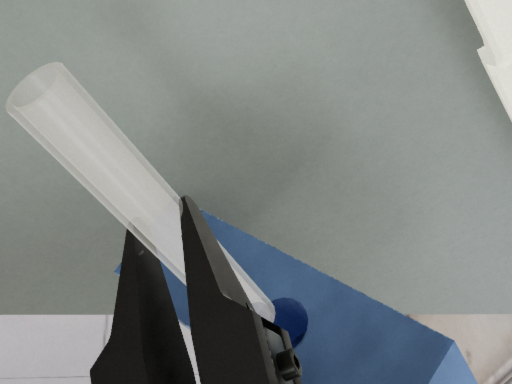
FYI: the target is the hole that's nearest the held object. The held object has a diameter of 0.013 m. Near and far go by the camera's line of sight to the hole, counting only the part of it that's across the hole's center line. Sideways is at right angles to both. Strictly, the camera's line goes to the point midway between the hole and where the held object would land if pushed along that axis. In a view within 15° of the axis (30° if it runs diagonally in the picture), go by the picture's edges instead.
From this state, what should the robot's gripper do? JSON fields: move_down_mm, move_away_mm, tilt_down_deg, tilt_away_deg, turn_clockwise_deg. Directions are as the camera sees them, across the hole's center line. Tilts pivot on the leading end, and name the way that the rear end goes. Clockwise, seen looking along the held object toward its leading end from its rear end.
{"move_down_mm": -3.5, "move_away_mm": 0.2, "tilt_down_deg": 2, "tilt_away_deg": -3, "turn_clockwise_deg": 0}
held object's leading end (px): (254, 318)
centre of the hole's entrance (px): (279, 325)
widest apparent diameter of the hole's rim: 61 px
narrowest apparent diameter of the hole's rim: 51 px
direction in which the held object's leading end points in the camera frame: [0.44, 0.61, 0.66]
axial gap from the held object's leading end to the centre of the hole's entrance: 11.6 mm
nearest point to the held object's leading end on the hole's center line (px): (262, 308)
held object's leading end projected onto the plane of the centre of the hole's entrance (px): (271, 334)
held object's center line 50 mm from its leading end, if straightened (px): (152, 222)
